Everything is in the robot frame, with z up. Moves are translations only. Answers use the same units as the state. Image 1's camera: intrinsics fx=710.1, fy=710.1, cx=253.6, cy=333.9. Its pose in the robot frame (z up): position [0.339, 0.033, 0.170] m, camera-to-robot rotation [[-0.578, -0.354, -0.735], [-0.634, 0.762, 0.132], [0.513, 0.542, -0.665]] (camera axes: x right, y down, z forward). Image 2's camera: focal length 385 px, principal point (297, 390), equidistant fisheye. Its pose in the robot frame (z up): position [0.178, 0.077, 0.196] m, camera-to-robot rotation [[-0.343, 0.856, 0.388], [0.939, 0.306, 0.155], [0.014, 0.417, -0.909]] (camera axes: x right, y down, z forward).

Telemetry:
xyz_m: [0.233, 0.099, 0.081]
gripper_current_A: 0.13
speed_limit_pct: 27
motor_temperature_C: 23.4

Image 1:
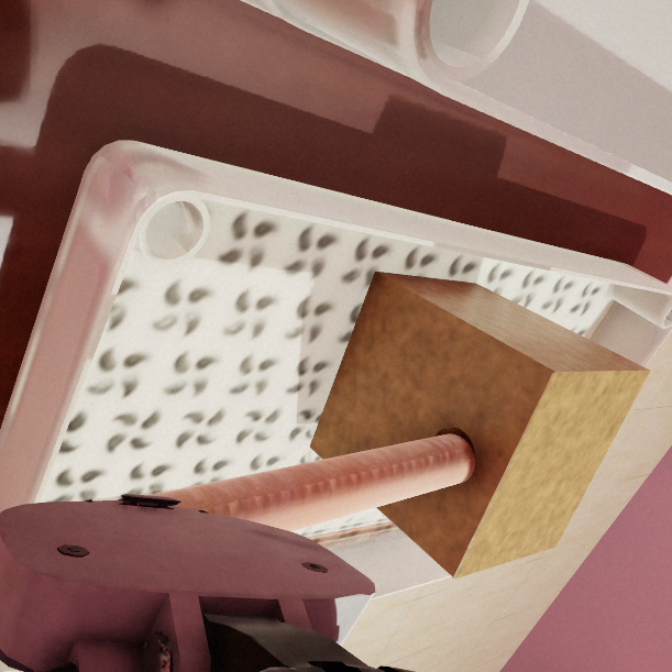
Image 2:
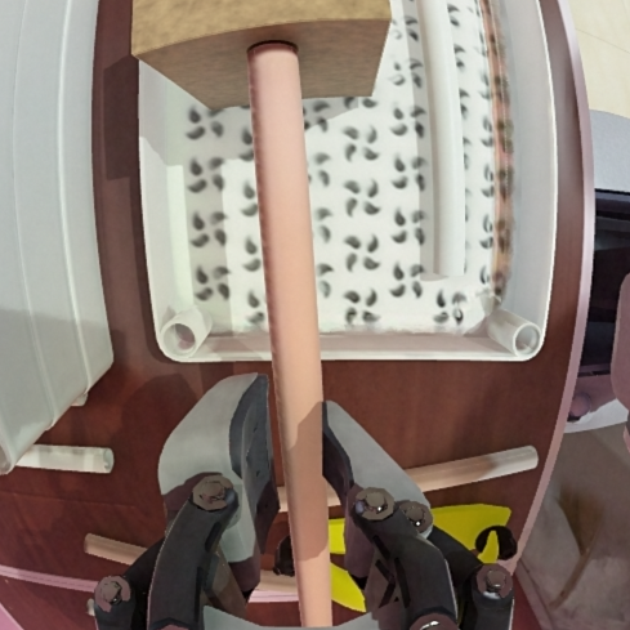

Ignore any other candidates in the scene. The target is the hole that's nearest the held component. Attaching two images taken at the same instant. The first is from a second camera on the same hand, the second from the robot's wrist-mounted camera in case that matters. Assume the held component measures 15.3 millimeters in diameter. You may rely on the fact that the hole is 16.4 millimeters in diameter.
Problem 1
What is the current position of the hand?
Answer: [0.233, 0.099, 0.081]
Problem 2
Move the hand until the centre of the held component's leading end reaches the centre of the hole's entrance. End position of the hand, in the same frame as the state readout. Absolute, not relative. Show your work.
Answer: Now at [0.233, 0.099, 0.081]
Move by [-0.003, -0.001, -0.003]
x: 0.233 - 0.003 = 0.230
y: 0.099 - 0.001 = 0.098
z: 0.081 - 0.003 = 0.078
=> [0.230, 0.098, 0.078]
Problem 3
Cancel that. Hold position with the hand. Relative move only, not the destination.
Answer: [0.000, 0.000, 0.000]
